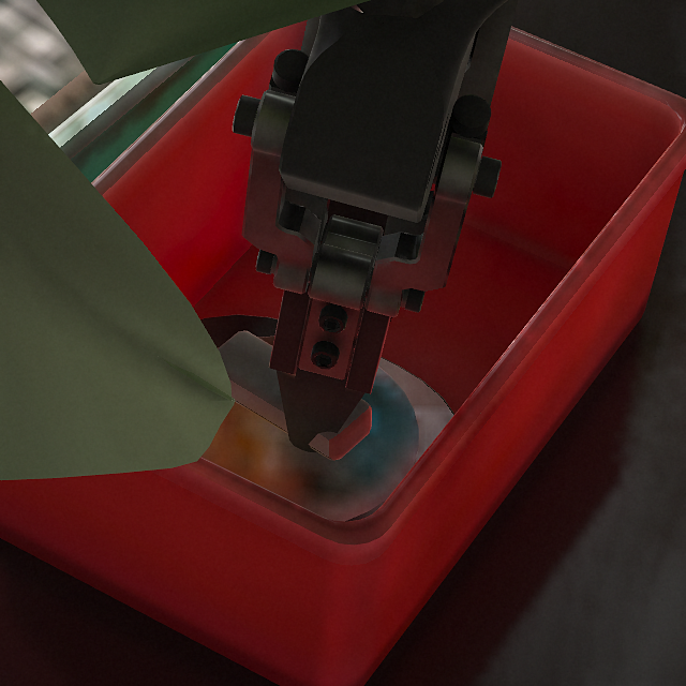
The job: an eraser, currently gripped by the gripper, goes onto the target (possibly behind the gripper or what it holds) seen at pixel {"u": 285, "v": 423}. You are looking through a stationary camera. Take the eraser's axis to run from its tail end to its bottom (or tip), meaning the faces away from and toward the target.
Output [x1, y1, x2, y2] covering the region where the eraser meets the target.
[180, 290, 480, 590]
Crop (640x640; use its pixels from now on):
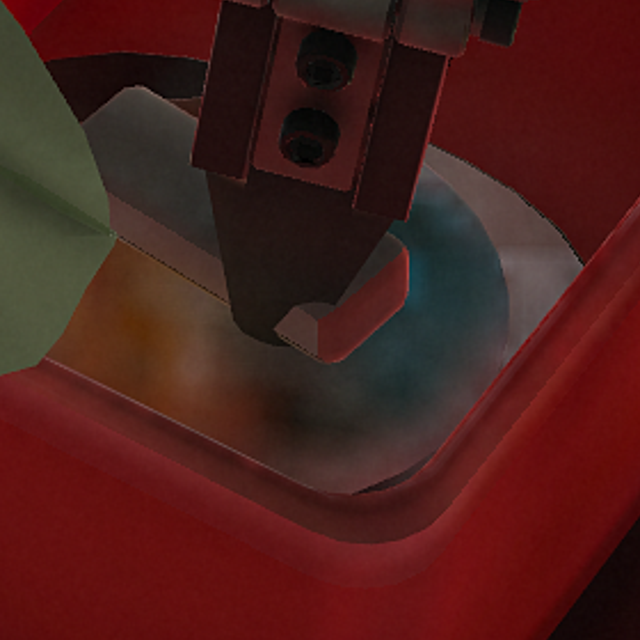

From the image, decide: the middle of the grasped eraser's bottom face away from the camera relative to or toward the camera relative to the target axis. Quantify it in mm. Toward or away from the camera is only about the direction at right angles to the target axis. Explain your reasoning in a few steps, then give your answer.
Bottom at (231, 255), target at (225, 284)
Gap along the axis ≈ 3.8 mm
Pushed straight on, it lands at (229, 282)
Its miss has a component of 2.1 px away from the camera
Scale that way ≈ 7.6 px/mm
Offset = 2.1 / 7.6 = 0.3 mm
Answer: Away, 0.3 mm

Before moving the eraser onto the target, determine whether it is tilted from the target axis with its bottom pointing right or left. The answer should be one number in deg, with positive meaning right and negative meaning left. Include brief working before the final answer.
Bottom at (231, 255)
10 mm back along its center line: (230, 182)
If it were straight, that would be at (236, 184)
The difference has a component of 5.7 px left
At about 10.49 px/mm, that's 5.7 / 10.49 = 0.5 mm
Its tail end leans asin(0.5 / 10) = 3° that way, so its bottom points right
Answer: 3

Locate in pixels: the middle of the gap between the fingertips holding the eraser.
(283, 294)

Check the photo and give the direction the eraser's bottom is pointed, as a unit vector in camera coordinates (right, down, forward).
[-0.01, 0.71, 0.70]

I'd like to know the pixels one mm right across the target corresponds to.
10.3

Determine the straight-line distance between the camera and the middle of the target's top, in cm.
53.3 cm
